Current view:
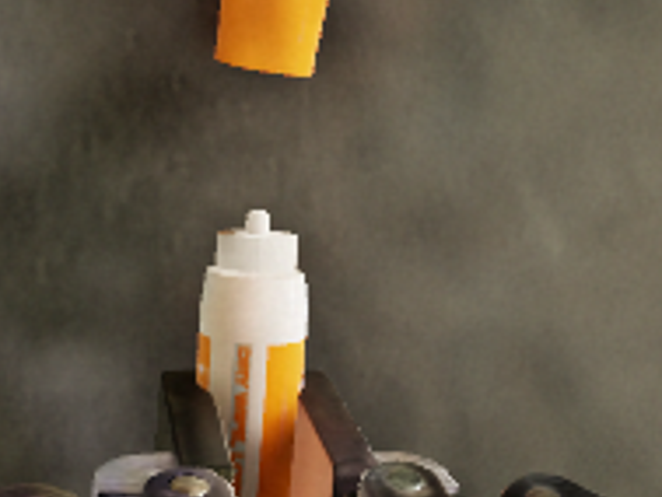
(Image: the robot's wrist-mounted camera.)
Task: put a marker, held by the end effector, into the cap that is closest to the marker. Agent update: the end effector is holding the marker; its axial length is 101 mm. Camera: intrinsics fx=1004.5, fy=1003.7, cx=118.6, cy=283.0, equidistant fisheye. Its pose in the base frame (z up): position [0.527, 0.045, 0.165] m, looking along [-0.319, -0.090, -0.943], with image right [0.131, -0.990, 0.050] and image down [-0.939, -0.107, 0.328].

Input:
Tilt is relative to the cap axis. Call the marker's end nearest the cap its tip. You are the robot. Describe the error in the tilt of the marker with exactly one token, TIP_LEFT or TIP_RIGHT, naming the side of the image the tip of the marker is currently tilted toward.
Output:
TIP_LEFT
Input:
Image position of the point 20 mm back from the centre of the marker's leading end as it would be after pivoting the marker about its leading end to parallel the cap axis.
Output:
(237, 326)
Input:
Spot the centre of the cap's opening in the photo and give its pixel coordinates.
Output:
(263, 66)
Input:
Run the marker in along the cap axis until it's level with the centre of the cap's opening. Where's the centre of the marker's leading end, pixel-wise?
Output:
(282, 71)
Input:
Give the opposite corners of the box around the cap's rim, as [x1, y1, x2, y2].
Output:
[219, 58, 307, 74]
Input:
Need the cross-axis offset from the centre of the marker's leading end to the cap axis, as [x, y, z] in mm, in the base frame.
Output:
[0.0, 2.3, -3.6]
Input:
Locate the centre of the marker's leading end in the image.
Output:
(258, 209)
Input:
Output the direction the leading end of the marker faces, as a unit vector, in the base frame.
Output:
[0.98, 0.08, -0.18]
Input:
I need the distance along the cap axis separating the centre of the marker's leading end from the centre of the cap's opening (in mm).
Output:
22.3
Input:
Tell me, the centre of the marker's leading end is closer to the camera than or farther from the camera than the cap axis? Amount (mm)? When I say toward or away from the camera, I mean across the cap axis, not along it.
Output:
Hard to tell from this view: probably between 21.0 mm closer and 3.0 mm farther. I'd look again from closer, or from another side.
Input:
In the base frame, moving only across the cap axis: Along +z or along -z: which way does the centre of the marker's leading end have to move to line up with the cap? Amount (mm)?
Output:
Can't tell exactly from this view: probably between 7.0 mm -z and 4.0 mm +z. A closer look or another angle would help.
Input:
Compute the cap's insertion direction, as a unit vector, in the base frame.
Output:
[1.00, 0.00, 0.00]
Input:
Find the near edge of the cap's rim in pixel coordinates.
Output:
(262, 70)
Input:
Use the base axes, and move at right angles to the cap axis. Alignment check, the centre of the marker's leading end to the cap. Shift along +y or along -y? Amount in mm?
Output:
2.3 mm +y
